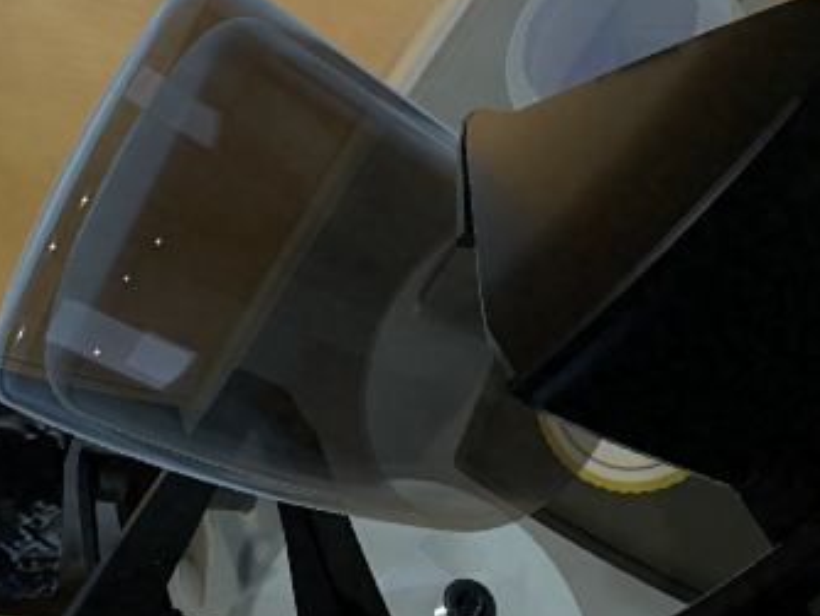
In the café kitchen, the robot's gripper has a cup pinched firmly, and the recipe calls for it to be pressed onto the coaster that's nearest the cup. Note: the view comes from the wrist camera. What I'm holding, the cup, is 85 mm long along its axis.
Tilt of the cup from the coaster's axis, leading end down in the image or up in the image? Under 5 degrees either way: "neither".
Down
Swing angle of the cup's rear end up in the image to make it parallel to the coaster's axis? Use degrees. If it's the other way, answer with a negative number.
-9
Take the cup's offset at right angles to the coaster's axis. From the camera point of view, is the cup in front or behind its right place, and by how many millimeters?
In front, 4 mm
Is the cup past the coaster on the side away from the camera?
No
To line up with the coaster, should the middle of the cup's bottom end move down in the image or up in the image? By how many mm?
1 mm up
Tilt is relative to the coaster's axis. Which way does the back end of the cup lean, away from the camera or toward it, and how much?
Away from the camera, 5 degrees.
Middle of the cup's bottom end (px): [472, 360]
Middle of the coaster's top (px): [631, 379]
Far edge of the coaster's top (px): [535, 367]
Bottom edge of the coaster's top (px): [611, 491]
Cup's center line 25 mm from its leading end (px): [383, 322]
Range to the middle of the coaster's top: 20.4 cm
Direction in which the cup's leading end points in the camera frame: [0.66, 0.48, 0.57]
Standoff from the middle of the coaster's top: 93 mm
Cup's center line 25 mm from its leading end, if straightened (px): [384, 344]
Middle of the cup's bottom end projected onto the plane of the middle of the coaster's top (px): [641, 382]
